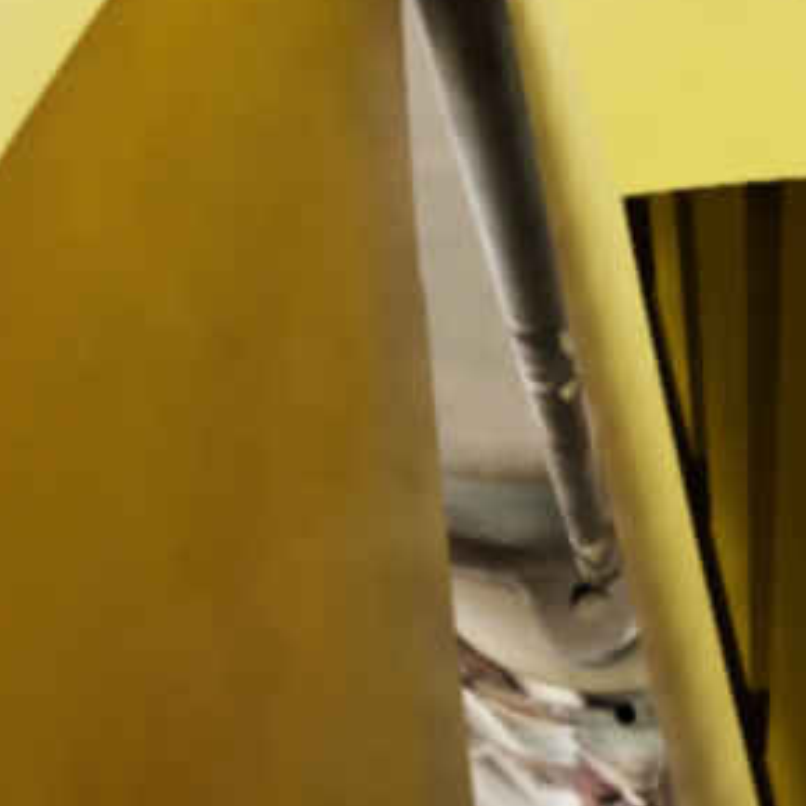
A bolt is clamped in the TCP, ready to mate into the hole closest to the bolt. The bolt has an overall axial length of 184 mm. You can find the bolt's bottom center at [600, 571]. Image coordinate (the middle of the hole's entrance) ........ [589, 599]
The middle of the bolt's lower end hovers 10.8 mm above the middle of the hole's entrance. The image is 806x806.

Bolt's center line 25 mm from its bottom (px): [590, 533]
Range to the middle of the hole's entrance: 23.3 cm
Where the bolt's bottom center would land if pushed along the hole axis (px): [603, 585]
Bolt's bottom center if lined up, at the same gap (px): [585, 587]
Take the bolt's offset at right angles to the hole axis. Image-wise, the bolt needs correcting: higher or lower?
Lower
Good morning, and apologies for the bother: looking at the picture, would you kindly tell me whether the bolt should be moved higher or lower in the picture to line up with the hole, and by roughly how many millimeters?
Lower, by 2.4 mm
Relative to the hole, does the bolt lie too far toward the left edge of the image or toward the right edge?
It lies too far toward the right edge.
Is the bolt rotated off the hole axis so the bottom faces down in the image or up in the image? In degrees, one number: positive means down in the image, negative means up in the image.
1
